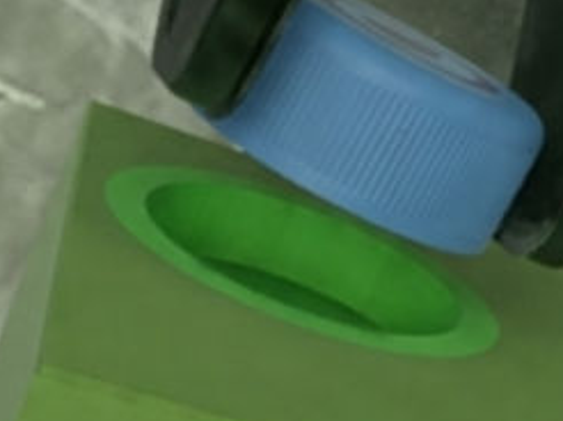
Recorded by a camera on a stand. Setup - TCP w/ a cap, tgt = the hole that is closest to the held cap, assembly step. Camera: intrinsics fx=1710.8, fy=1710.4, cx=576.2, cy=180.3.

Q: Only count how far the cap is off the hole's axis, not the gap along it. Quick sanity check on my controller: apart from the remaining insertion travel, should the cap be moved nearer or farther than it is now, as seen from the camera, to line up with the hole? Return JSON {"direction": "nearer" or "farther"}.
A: {"direction": "farther"}

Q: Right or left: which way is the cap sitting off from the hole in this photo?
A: left

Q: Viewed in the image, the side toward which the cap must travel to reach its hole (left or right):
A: Right

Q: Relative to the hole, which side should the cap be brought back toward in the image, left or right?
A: Right

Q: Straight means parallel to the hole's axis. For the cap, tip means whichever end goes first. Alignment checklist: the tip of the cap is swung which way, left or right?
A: left

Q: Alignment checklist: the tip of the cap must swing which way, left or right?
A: right

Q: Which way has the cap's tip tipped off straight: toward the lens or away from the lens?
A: Toward the lens, by 3°.

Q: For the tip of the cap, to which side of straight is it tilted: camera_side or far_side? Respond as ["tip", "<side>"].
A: ["tip", "camera_side"]
